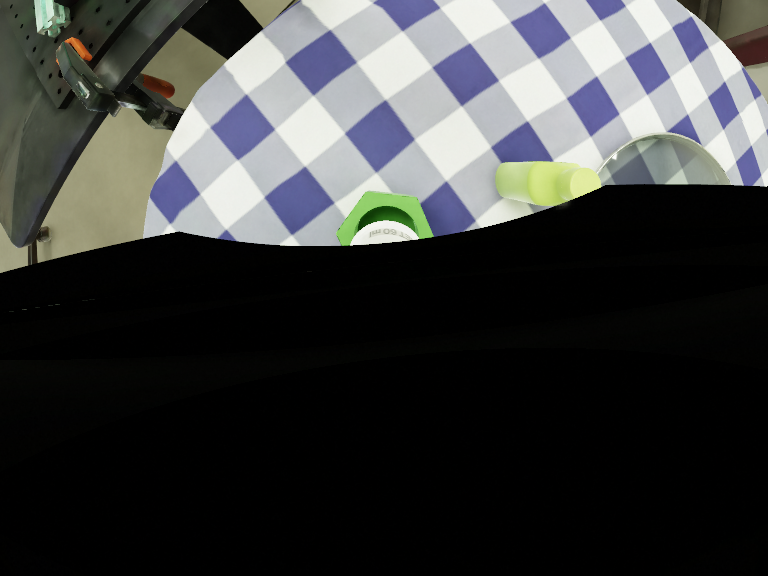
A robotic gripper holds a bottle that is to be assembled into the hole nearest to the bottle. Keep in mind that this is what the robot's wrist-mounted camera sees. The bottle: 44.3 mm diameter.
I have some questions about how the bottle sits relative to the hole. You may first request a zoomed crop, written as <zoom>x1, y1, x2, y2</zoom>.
<zoom>310, 170, 440, 300</zoom>
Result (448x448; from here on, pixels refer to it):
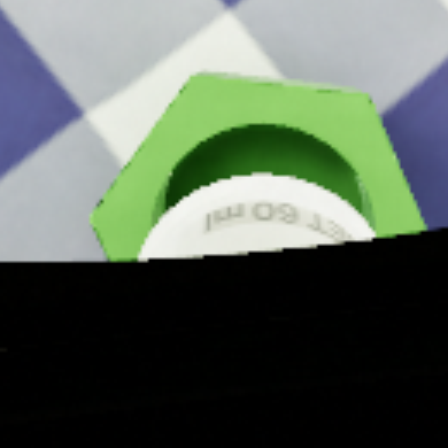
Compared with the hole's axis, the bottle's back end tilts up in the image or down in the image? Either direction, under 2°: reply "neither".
down
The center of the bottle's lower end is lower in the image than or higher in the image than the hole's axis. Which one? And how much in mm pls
lower, 4.8 mm
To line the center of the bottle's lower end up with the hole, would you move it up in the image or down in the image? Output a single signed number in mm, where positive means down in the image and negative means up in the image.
-4.8
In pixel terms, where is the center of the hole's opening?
[263, 236]
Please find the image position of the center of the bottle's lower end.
[261, 296]
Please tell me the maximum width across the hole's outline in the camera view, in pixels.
226 px
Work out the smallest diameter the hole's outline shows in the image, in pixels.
222 px
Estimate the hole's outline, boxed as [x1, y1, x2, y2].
[150, 123, 375, 346]
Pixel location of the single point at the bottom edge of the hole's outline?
[263, 346]
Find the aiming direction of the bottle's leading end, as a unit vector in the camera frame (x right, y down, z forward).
[-0.01, -0.49, 0.87]
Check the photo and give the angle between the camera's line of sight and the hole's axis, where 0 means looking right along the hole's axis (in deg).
8°
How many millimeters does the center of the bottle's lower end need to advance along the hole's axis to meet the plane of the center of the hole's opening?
Can't tell exactly when looking along the axis: roughly 25 to 53 mm. A look from the side would help.
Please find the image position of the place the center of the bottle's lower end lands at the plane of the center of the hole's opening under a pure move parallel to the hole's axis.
[262, 260]
